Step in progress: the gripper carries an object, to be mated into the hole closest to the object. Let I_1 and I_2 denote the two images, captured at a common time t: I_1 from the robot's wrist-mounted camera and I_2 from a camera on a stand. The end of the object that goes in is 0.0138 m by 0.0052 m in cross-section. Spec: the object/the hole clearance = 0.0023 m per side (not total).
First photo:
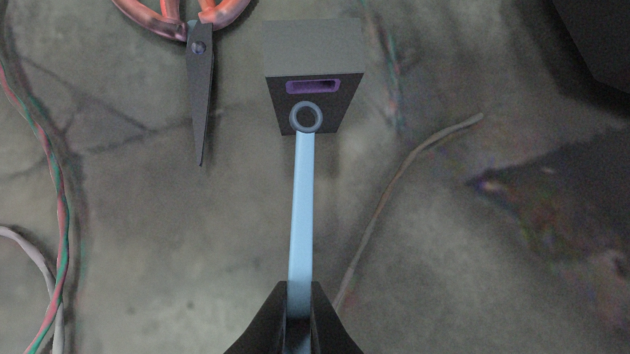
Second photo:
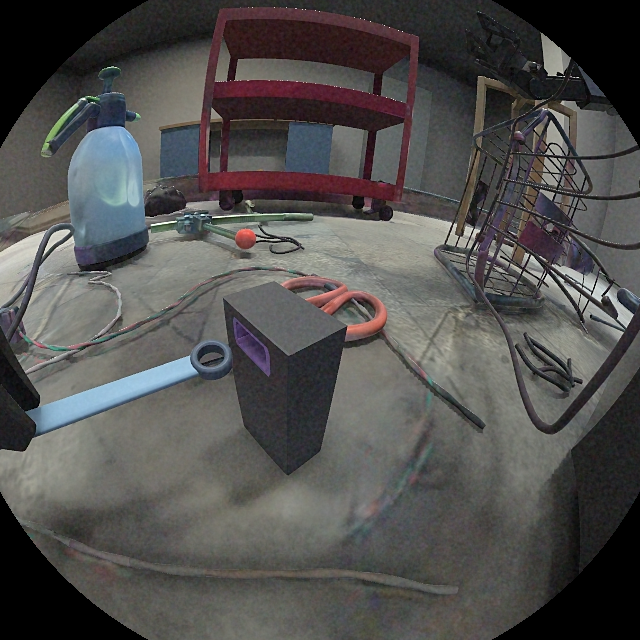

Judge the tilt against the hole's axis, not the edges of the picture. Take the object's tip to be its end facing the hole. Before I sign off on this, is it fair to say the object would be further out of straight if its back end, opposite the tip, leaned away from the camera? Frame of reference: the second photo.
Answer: Yes
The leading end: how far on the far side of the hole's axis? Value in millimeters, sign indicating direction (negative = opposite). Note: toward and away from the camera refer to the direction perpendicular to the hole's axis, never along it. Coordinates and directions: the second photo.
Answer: +4
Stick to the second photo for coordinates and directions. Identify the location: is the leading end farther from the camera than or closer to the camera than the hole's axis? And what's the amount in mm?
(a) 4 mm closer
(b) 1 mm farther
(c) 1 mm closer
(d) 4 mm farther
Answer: d
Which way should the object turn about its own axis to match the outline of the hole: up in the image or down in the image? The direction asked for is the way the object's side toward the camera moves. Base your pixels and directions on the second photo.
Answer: up
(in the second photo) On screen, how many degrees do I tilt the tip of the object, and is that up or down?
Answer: 4°, up
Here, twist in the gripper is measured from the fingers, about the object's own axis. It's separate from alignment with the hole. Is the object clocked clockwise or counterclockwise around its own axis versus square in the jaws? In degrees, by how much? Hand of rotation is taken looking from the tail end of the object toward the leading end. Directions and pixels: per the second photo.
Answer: 11° clockwise
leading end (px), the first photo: (306, 102)
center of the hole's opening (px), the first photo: (312, 86)
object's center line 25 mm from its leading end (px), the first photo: (304, 161)
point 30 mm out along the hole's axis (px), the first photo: (318, 157)
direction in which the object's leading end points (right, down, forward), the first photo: [0.03, -0.99, 0.10]
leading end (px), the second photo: (231, 352)
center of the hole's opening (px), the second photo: (250, 345)
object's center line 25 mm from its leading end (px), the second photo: (159, 378)
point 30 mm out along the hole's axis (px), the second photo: (163, 383)
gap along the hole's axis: 6 mm
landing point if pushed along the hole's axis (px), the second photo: (246, 345)
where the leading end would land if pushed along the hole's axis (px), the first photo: (305, 89)
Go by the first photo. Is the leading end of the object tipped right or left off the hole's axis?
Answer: right
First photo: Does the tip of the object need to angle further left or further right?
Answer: Further left
